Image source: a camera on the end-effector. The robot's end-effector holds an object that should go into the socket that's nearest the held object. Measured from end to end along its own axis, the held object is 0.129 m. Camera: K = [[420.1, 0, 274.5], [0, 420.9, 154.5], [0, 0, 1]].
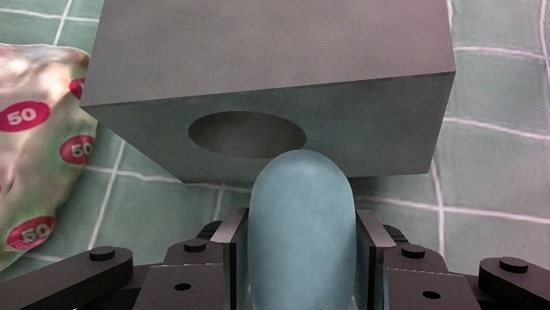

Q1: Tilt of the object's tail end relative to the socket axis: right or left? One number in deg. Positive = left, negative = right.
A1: -1

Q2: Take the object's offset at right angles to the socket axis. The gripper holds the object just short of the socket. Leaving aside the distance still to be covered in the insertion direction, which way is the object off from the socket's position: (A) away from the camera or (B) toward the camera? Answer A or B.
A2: A

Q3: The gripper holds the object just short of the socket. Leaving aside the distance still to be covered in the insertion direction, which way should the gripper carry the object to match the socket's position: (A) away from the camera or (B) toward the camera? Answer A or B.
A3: B

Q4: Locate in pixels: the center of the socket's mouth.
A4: [247, 138]

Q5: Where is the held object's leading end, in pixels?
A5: [301, 152]

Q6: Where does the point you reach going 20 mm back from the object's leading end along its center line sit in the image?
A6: [301, 214]

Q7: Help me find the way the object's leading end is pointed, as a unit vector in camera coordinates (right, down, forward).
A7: [0.02, -0.93, 0.36]

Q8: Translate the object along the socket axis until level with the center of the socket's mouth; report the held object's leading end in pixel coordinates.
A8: [301, 143]

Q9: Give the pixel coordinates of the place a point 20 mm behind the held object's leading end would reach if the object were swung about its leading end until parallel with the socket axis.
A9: [300, 214]

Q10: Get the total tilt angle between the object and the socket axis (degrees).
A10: 1
